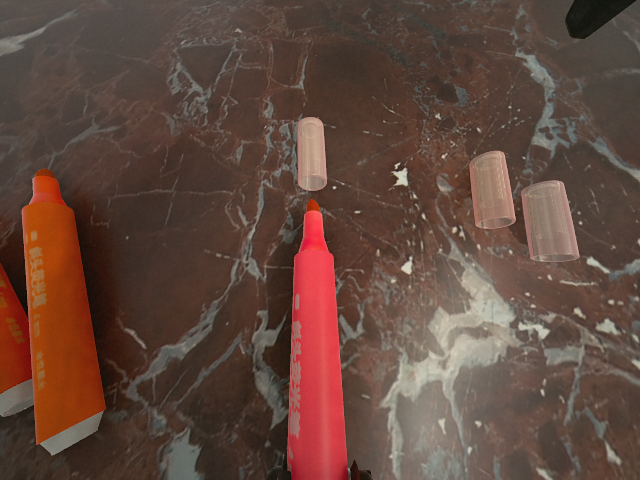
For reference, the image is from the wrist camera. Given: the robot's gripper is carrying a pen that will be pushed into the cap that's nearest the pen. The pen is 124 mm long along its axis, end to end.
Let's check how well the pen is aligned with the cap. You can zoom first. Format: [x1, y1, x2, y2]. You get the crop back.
[200, 100, 380, 280]
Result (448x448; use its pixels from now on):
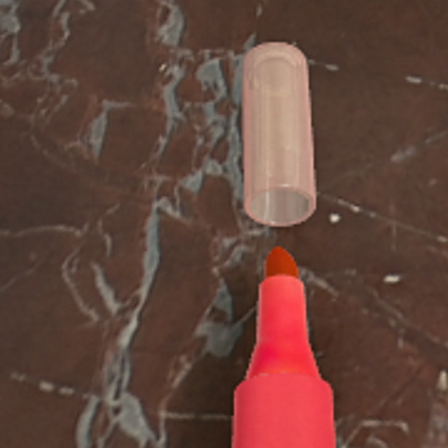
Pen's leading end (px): [281, 254]
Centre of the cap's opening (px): [280, 207]
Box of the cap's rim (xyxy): [252, 190, 307, 222]
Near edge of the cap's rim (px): [279, 190]
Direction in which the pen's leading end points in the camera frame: [-0.03, -0.88, 0.46]
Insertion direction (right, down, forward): [-0.04, -0.95, 0.30]
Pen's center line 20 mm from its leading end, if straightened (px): [284, 363]
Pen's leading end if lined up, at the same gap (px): [282, 275]
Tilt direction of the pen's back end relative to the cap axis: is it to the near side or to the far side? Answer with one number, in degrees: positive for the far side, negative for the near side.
-10.2
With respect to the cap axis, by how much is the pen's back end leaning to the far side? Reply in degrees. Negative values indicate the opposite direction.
-10.2
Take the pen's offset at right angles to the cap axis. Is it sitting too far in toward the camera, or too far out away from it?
Too far in toward the camera
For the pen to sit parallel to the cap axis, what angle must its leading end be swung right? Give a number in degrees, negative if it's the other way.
-0.9
